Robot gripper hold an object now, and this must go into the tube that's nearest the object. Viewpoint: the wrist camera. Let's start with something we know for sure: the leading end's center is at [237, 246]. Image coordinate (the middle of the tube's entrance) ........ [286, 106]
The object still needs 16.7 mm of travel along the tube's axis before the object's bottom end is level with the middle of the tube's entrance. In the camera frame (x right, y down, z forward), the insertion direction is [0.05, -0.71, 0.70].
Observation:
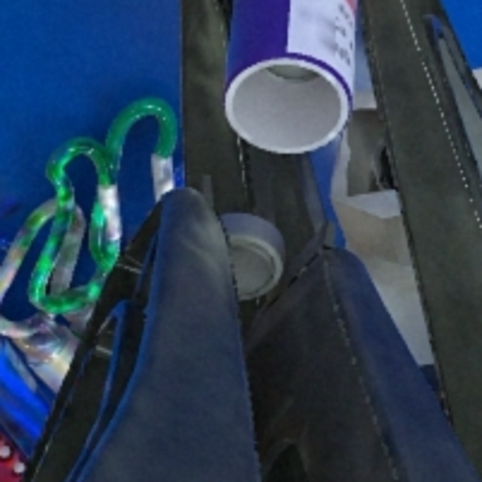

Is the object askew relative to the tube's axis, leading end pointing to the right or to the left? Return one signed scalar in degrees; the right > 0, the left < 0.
-3

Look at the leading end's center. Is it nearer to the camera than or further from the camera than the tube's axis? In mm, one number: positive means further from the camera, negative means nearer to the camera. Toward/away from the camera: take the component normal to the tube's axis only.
3

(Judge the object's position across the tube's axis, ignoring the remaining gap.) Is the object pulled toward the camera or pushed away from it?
pushed

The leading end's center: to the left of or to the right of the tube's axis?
left

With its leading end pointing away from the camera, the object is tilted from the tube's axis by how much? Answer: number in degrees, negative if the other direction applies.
3
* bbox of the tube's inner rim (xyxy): [232, 63, 341, 147]
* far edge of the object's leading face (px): [235, 280]
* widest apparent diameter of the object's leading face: 94 px
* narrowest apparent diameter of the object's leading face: 70 px
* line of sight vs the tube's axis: 40°
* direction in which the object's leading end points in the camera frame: [-0.01, -0.68, 0.74]
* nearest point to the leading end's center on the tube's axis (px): [280, 224]
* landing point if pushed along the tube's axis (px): [246, 127]
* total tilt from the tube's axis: 4°
